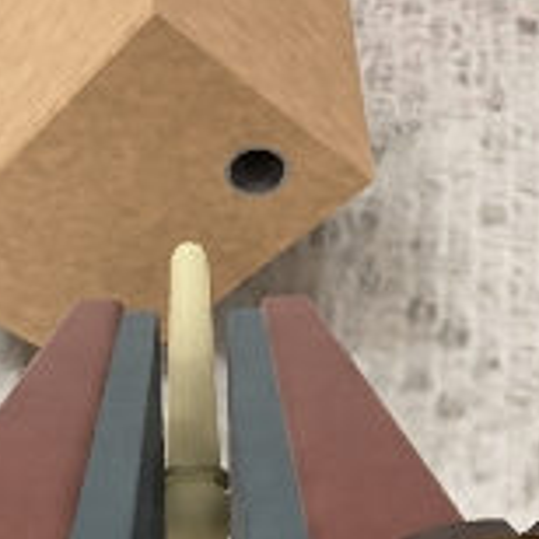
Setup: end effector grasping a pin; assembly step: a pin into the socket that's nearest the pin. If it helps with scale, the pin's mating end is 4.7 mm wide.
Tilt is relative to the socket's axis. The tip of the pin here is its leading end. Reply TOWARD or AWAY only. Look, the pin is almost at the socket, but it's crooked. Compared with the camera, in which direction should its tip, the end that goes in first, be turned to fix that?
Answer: AWAY
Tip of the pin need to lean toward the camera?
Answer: No
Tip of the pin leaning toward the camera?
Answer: Yes
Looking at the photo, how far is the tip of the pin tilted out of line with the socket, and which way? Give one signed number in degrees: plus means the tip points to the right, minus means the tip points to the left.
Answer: 1.7°
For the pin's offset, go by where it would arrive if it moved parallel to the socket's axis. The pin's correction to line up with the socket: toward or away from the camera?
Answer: Away
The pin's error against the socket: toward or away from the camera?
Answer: Toward
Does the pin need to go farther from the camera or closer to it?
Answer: Farther from the camera, by 5.6 mm.
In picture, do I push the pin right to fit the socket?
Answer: Yes
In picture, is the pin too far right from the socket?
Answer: No
